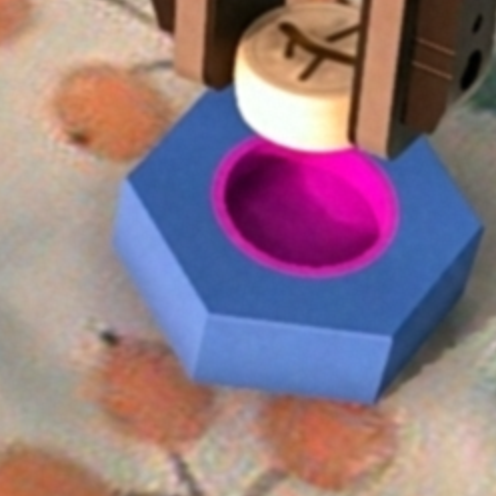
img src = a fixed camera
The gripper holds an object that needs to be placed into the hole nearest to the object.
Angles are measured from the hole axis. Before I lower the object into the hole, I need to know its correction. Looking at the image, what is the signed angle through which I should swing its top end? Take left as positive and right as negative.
-9°

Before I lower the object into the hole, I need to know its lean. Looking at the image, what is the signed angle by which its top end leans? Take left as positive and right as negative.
9°

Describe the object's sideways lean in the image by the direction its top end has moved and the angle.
Left, 9°

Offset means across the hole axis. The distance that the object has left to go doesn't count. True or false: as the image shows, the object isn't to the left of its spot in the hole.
False

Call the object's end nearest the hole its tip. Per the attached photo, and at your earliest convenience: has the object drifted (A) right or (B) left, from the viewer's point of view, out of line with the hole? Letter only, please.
B

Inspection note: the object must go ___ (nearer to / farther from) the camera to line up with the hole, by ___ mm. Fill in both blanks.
Farther from, 3.0 mm

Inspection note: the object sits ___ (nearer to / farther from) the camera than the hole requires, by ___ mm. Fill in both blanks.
Nearer to, 3.0 mm

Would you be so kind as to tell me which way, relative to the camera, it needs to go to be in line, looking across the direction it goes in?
Away from the camera

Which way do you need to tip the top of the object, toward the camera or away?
toward

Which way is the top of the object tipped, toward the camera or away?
away
